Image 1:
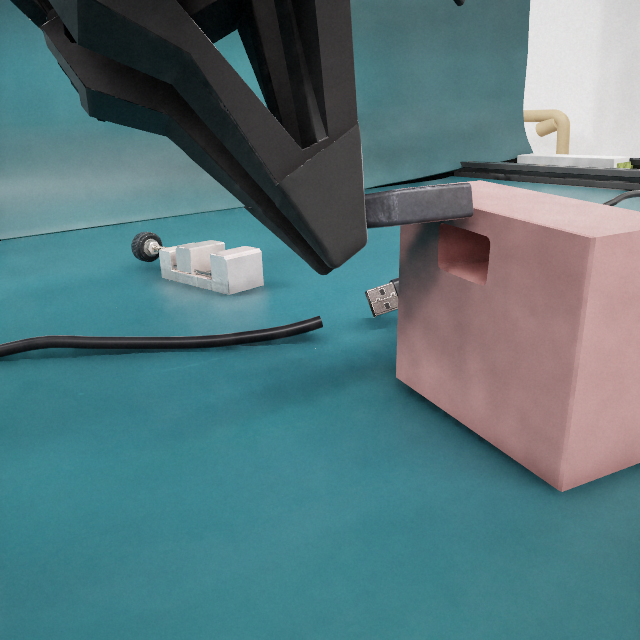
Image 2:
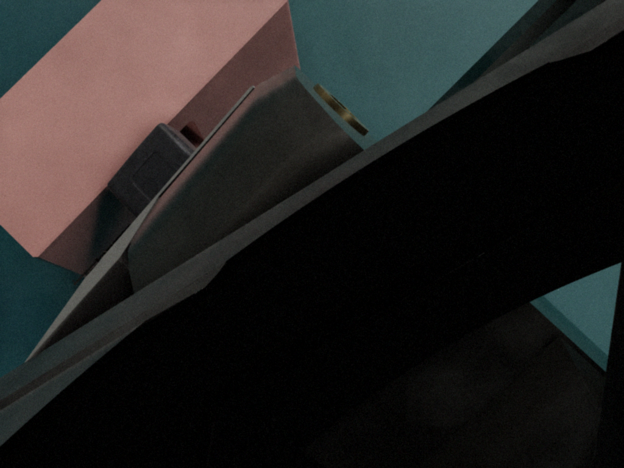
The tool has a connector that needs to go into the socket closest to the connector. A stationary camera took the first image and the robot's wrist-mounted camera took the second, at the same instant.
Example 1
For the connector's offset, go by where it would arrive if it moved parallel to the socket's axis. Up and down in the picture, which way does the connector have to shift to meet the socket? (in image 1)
Down

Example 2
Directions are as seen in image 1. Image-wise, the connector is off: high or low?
High

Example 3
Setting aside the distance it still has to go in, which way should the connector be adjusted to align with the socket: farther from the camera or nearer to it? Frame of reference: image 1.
Farther

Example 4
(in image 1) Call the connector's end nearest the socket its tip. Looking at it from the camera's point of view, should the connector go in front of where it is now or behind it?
behind

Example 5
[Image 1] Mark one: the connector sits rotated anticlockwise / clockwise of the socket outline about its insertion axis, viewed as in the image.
anticlockwise

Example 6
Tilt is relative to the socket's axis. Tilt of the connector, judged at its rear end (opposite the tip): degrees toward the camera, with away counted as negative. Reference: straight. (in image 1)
-3°

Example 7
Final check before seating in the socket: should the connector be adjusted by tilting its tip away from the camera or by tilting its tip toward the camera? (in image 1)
It should be adjusted by tilting its tip 3° away from the camera.

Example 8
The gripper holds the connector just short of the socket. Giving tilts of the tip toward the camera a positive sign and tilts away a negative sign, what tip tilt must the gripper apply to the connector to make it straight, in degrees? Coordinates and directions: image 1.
-3°
